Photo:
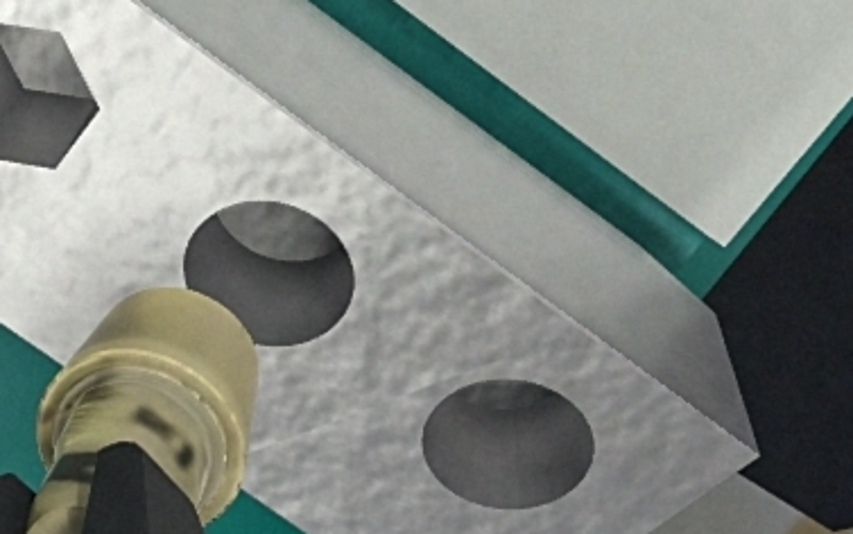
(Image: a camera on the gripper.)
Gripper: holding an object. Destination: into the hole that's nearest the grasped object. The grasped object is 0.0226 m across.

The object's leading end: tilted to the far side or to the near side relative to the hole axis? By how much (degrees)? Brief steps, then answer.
If it were straight, the object would be seen about 38° from end-on
It's seen about 30° from end-on
Its tail end leans 38 - 30 = 8° to the near side, so its leading end points to the far side
Answer: Far side, 8°
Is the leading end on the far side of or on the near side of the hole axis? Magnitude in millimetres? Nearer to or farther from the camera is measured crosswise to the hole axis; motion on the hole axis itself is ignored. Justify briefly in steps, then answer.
Leading end at [176, 362], hole at [267, 275]
Gap along the axis ≈ 32.9 mm
Pushed straight in, it lands at [220, 226]
Its miss has a component of 35.1 px to the near side
Scale that way ≈ 6.01 px/mm
Offset = 35.1 / 6.01 = 5.8 mm
Answer: Near side, 5.8 mm
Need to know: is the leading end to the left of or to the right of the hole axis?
Left
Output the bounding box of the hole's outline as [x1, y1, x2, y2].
[183, 200, 354, 346]
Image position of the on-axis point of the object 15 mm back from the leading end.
[147, 425]
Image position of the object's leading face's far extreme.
[156, 432]
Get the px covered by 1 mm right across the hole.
7.1
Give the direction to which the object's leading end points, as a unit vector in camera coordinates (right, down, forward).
[0.24, -0.34, 0.91]
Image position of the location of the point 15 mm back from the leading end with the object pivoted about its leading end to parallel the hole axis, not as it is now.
[149, 443]
